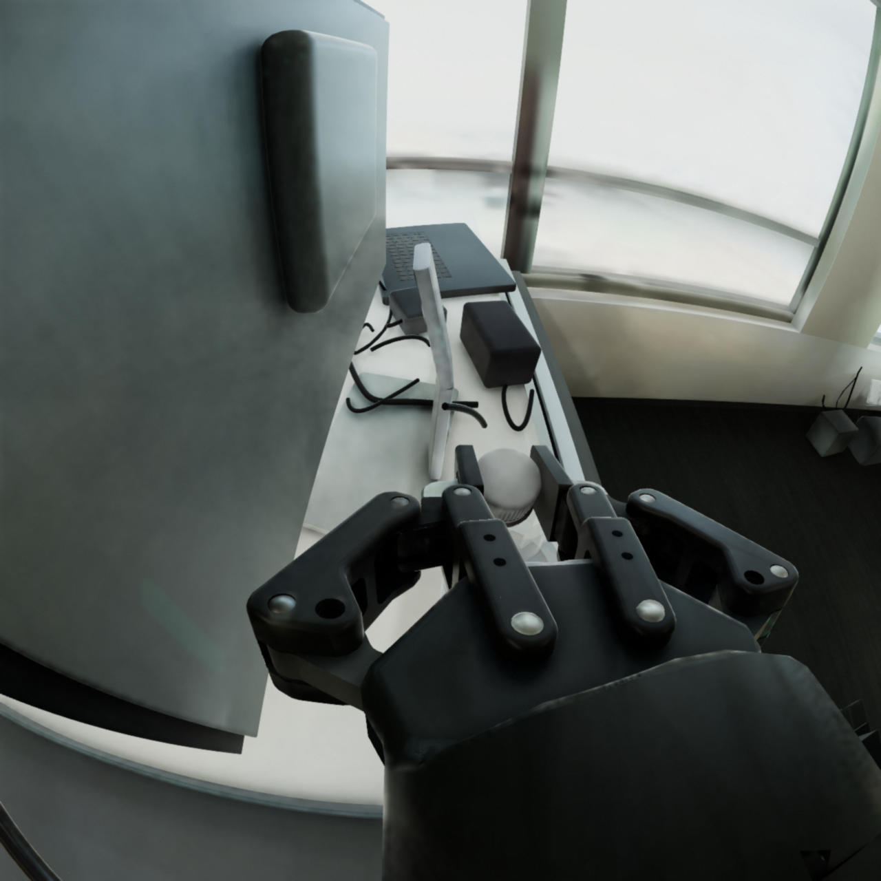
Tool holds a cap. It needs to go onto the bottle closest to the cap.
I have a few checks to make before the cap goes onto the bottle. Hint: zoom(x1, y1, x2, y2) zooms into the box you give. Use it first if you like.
zoom(420, 430, 590, 600)
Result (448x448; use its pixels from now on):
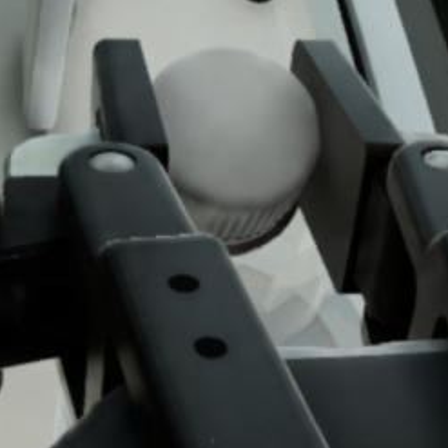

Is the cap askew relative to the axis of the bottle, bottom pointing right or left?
Left

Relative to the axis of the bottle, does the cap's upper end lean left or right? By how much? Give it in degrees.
Right, 4°

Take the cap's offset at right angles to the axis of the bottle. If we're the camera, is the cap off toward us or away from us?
toward us

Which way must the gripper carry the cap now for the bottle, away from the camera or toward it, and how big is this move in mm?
Away from the camera, 7.4 mm.

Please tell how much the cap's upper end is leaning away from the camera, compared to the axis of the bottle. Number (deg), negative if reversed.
-10

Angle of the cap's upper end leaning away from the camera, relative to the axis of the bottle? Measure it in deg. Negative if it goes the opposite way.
-10

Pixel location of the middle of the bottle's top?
(261, 219)

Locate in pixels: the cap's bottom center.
(212, 173)

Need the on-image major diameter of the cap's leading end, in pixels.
183 px

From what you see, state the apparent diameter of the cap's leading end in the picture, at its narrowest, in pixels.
162 px

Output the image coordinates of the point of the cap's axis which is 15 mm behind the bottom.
(231, 126)

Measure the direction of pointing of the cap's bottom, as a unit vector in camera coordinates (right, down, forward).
[-0.05, 0.54, 0.84]

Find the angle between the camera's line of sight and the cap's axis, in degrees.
27°

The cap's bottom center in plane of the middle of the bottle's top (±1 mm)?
No

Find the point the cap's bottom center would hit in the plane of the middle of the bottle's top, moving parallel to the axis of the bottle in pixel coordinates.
(195, 239)
